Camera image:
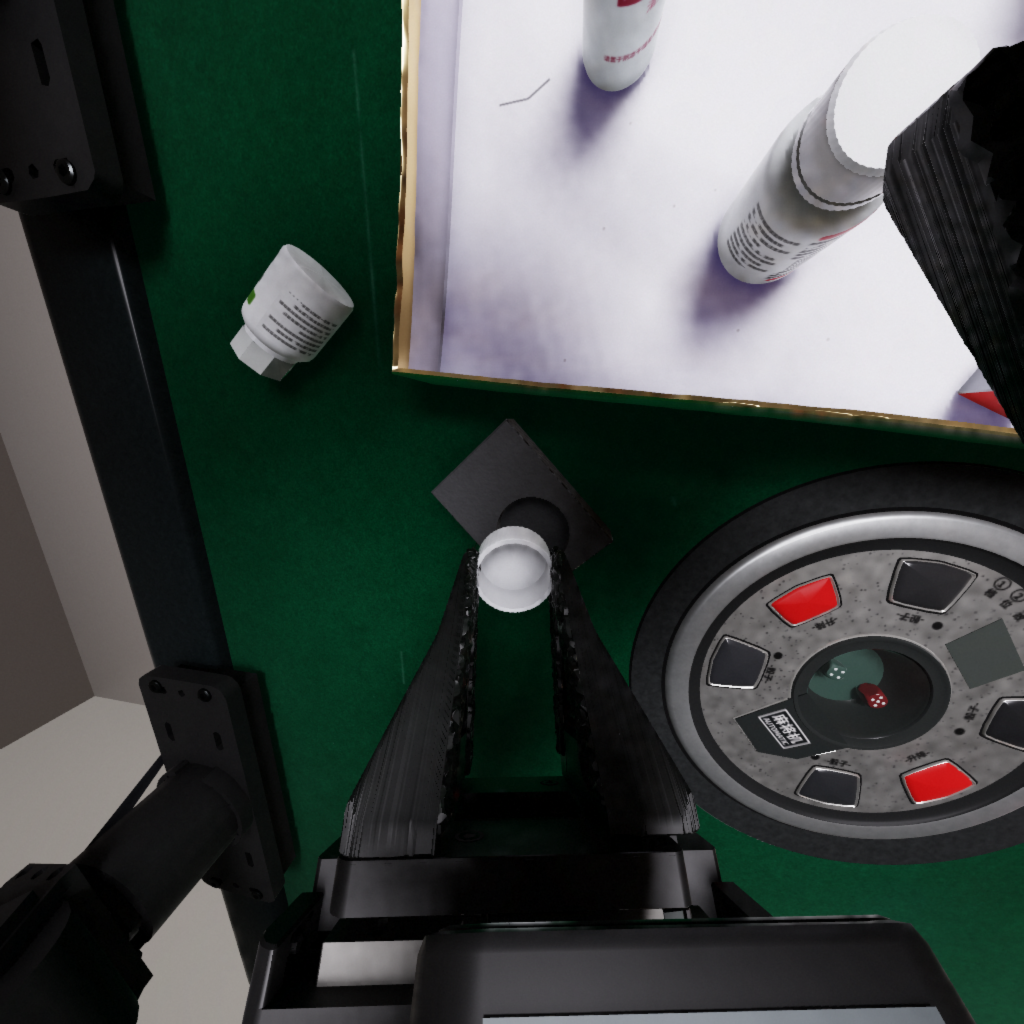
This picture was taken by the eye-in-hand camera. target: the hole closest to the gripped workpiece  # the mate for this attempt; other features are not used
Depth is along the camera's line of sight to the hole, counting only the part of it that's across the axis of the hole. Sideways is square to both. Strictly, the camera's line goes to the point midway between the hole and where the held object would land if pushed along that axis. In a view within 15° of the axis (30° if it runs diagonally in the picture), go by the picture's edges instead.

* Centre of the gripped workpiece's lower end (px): [513, 559]
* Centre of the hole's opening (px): [532, 533]
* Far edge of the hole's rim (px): [518, 563]
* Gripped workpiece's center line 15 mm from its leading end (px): [514, 576]
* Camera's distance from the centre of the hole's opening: 17.1 cm
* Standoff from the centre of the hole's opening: 29.2 mm
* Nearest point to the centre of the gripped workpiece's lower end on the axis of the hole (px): [523, 554]
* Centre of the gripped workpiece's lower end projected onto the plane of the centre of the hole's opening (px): [524, 536]
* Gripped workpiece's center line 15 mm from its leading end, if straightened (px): [506, 574]
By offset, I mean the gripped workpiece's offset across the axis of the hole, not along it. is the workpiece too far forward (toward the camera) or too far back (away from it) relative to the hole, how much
too far back, 3.4 mm
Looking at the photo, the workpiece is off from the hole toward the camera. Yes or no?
No
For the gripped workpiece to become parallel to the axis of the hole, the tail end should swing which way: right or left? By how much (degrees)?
Left, 11 degrees
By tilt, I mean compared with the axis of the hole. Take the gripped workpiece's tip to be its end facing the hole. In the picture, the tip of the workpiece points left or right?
left
